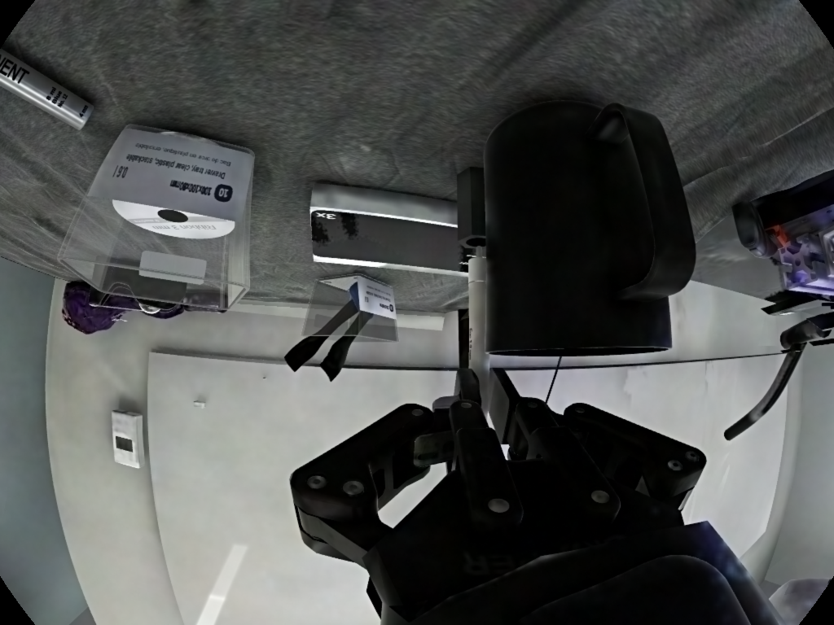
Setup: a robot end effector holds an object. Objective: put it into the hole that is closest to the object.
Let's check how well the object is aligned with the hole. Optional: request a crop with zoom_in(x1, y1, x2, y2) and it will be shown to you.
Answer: zoom_in(410, 200, 530, 320)
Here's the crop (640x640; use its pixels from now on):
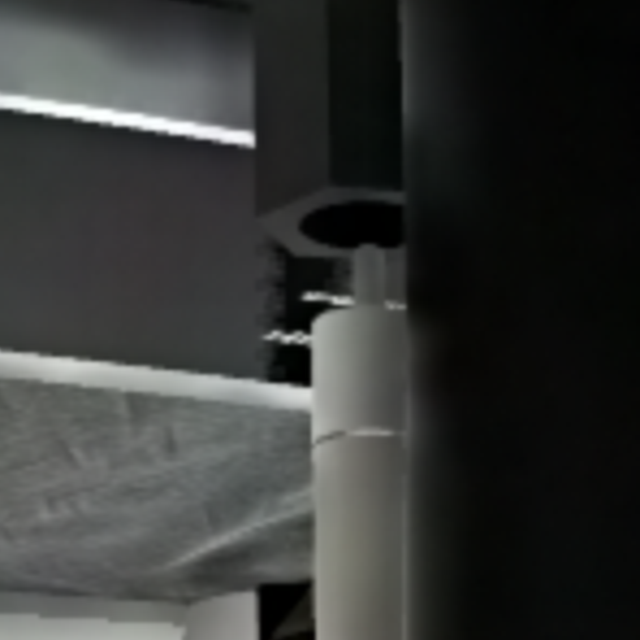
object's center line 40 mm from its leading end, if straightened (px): [370, 629]
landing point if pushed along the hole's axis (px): [367, 216]

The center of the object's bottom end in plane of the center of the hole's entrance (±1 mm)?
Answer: no
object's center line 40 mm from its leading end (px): [371, 628]
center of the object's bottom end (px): [368, 244]
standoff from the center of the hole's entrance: 3 mm
